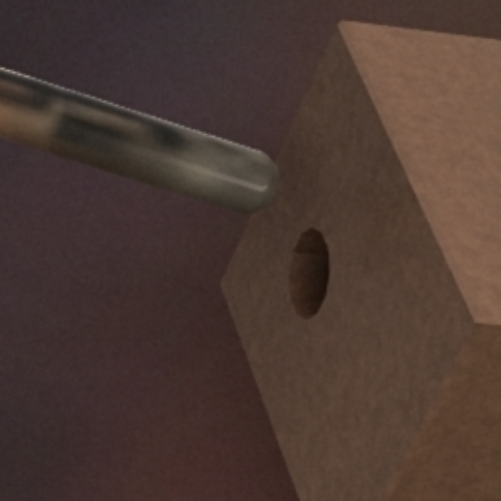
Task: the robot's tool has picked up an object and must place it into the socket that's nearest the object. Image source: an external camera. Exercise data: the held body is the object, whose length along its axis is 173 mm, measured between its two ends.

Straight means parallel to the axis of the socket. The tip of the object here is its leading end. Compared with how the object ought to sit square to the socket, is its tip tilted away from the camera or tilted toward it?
Toward it
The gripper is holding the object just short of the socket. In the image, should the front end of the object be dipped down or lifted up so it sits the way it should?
up
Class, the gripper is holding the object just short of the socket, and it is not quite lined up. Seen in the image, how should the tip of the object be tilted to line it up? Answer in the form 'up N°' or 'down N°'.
up 12°
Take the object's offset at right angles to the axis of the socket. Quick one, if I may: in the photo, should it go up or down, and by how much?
Down, 9.5 mm
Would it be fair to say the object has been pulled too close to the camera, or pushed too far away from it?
pulled
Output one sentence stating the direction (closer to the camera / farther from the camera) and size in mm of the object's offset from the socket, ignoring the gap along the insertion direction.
The object is 6.6 mm closer to the camera.
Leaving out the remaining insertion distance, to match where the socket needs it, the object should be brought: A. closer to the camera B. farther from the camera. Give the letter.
B
